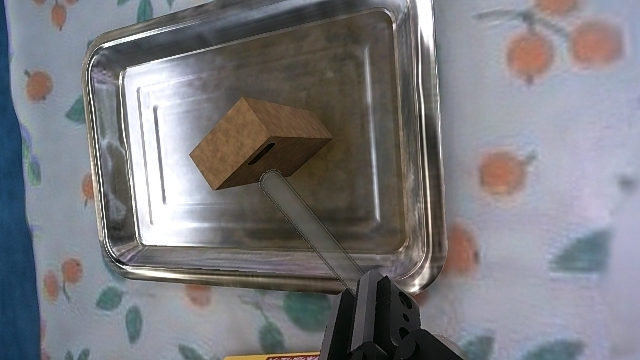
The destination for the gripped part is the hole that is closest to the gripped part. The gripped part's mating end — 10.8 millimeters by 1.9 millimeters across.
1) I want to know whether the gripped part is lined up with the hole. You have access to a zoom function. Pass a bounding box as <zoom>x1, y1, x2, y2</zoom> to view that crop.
<zoom>190, 120, 350, 280</zoom>
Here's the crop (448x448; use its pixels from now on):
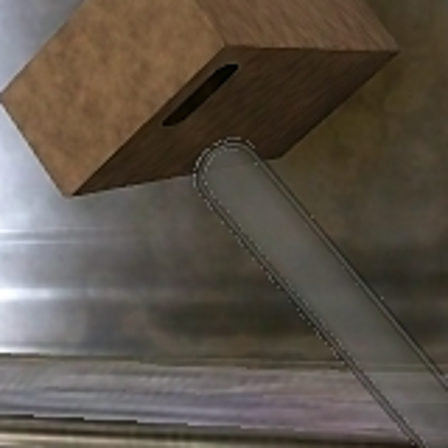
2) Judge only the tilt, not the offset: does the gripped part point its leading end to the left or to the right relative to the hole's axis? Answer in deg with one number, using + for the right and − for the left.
-5
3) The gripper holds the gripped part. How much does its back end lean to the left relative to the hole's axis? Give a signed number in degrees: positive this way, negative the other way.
-5
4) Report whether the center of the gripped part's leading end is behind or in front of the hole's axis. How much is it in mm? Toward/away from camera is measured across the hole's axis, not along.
in front, 1.5 mm
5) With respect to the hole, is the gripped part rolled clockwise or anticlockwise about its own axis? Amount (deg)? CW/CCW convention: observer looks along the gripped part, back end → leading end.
clockwise, 25°
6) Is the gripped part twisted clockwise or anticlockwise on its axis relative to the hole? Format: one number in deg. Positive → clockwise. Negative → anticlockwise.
25
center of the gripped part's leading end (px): [208, 148]
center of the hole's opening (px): [200, 95]
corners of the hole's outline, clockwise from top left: [157, 127], [222, 64], [243, 64], [180, 124]
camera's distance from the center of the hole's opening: 15.2 cm
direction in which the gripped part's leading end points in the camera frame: [-0.65, -0.75, 0.13]
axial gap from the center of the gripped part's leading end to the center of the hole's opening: 8.2 mm
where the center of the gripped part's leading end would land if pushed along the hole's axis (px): [179, 106]
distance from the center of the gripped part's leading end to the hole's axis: 3.9 mm
